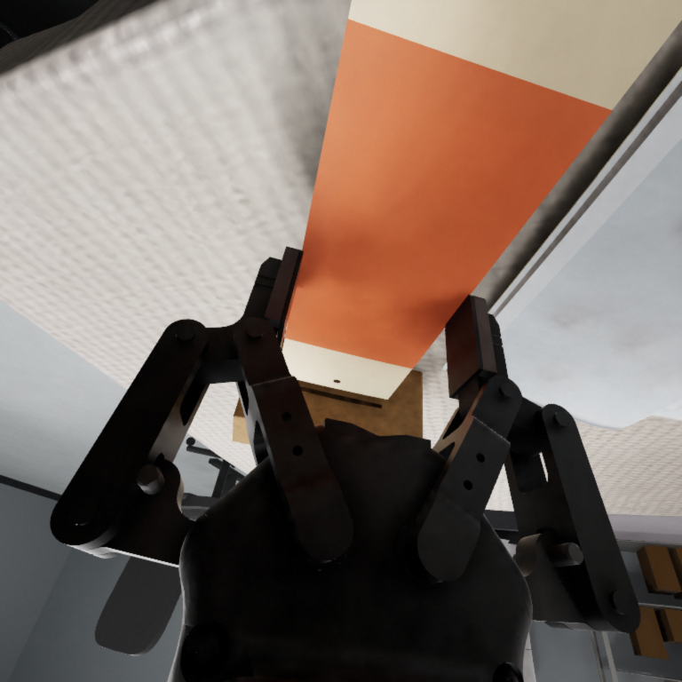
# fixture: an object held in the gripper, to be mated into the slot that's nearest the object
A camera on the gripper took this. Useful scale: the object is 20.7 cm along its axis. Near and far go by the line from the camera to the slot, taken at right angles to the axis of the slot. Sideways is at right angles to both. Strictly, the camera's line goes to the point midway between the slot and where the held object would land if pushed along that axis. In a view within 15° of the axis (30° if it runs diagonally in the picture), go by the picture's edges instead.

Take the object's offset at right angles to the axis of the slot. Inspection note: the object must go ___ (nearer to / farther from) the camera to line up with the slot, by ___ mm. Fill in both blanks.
Farther from, 2.9 mm
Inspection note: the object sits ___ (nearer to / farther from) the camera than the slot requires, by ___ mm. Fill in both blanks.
Nearer to, 2.9 mm
